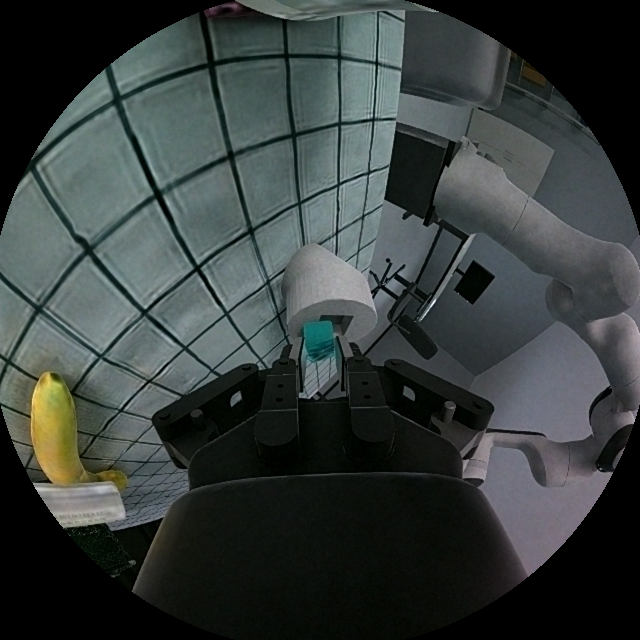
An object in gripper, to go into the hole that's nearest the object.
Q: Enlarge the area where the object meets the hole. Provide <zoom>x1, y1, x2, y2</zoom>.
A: <zoom>250, 270, 370, 390</zoom>
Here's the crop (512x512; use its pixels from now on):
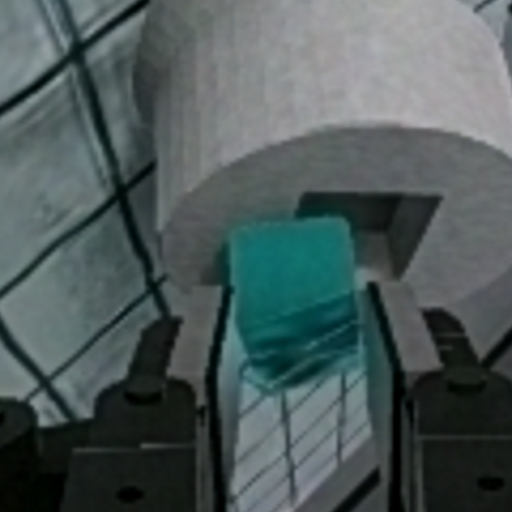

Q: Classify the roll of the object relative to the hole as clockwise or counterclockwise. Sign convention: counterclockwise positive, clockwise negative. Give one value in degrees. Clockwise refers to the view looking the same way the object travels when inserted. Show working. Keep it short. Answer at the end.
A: Across its leading end, its midline runs from [242, 269] to [351, 256]
Matched to the hole, that would run from [241, 261] to [350, 264]
So it's rolled about 16° counterclockwise
So: +16

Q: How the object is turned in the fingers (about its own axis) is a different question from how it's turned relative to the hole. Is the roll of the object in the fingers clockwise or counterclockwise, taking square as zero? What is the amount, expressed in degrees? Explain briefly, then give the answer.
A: Across its leading end, its midline runs from [242, 269] to [351, 256]
Square in the fingers, that would run from [241, 267] to [351, 259]
So it's rolled about 5° counterclockwise
So: 5 degrees counterclockwise

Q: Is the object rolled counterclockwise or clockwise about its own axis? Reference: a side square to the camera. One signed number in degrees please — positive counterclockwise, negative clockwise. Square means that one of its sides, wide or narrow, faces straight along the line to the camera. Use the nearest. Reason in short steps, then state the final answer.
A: Across its leading end, its midline runs from [242, 269] to [351, 256]
Square to the camera, that would run from [241, 268] to [351, 258]
So it's rolled about 4° counterclockwise
So: +4

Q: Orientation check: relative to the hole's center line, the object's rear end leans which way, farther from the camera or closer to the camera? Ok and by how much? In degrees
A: 1 degree closer

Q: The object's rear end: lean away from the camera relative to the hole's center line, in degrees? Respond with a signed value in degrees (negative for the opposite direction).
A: -1

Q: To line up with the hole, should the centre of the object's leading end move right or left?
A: right

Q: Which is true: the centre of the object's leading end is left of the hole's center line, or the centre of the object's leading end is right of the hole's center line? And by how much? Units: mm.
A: 10.3 mm left
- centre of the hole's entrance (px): [353, 244]
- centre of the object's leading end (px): [296, 263]
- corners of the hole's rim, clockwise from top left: [302, 191], [444, 194], [395, 289], [272, 289]
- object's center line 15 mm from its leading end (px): [303, 338]
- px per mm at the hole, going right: 5.7
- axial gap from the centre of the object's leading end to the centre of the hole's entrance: 0.4 mm
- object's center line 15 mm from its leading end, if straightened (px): [304, 339]
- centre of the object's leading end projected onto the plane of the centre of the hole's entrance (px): [296, 261]
